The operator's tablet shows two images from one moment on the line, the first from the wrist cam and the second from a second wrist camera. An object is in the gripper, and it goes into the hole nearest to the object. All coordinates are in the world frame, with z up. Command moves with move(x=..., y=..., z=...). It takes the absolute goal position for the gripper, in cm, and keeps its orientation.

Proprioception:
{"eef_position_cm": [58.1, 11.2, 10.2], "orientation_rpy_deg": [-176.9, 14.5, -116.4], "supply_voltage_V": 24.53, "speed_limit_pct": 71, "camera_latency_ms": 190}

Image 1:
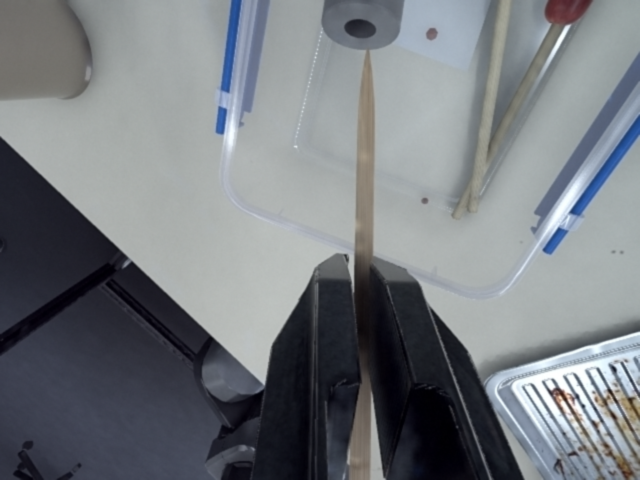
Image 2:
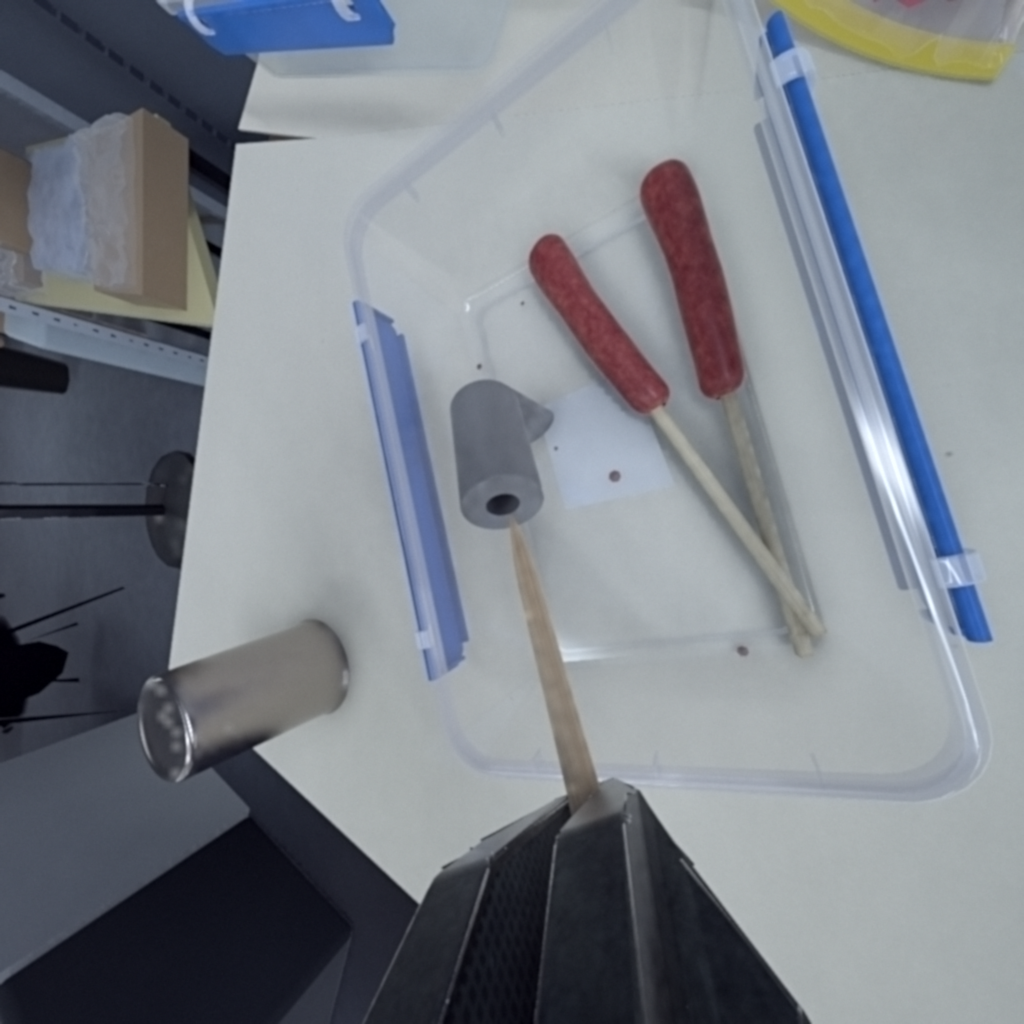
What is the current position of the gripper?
[58.1, 11.2, 10.2]
